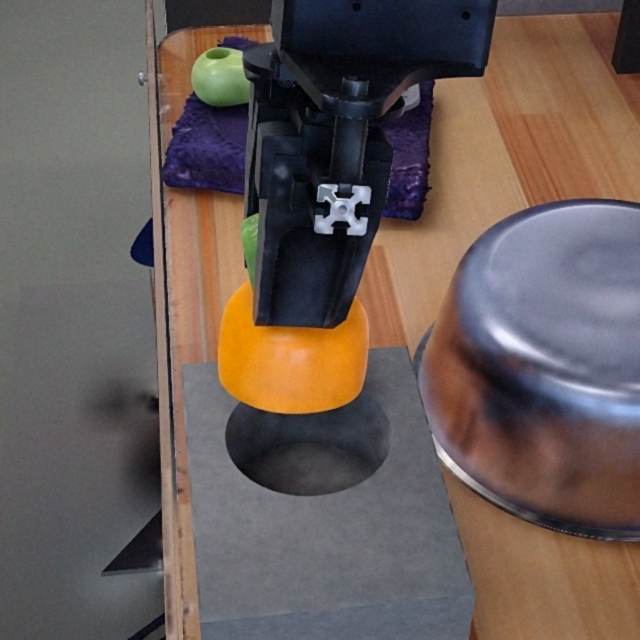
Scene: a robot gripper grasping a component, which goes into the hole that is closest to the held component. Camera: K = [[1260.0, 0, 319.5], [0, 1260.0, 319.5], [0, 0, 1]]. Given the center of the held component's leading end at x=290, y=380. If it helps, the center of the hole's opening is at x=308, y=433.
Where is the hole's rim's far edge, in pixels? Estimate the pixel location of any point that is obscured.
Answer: x=308, y=375
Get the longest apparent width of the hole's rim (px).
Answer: 166
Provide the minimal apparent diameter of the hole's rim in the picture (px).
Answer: 120
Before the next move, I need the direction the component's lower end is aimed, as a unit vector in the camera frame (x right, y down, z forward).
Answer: [-0.09, 0.90, 0.43]
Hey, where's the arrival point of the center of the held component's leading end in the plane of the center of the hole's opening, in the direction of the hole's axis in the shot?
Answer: x=290, y=418
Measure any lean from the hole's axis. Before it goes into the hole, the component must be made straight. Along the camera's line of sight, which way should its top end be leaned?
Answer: Toward the camera
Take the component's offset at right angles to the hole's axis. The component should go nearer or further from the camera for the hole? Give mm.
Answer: Nearer, 5.4 mm.
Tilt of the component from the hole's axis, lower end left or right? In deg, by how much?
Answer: 5° left
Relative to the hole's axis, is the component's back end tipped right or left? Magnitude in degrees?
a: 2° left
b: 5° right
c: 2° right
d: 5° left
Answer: b
